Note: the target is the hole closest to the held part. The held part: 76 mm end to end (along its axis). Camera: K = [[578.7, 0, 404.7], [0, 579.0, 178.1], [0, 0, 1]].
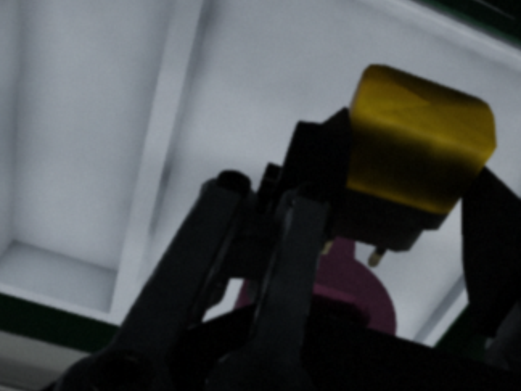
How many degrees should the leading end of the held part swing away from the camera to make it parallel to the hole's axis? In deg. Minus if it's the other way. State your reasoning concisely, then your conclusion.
Leading end at (346, 258)
50 mm back along its center line: (397, 167)
If it were straight, that would be at (402, 152)
The difference has a component of 14.3 px toward the camera
At about 1.89 px/mm, that's 14.3 / 1.89 = 7.6 mm
Its back end leans asin(7.6 / 50) = 9° that way, so its leading end points away from the camera
Final answer: -9
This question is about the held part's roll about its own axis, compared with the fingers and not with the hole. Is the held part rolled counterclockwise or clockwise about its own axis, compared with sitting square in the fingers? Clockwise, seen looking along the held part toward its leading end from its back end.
Counterclockwise
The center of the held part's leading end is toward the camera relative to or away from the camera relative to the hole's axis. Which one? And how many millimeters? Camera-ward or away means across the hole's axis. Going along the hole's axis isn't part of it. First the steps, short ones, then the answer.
Leading end at (346, 258), hole at (322, 304)
Gap along the axis ≈ 30.5 mm
Pushed straight in, it lands at (319, 310)
Its miss has a component of 6.1 px toward the camera
Scale that way ≈ 2.08 px/mm
Offset = 6.1 / 2.08 = 2.9 mm
Final answer: Toward, 2.9 mm
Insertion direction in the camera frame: [-0.39, 0.72, 0.57]
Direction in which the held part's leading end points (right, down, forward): [-0.36, 0.62, 0.69]
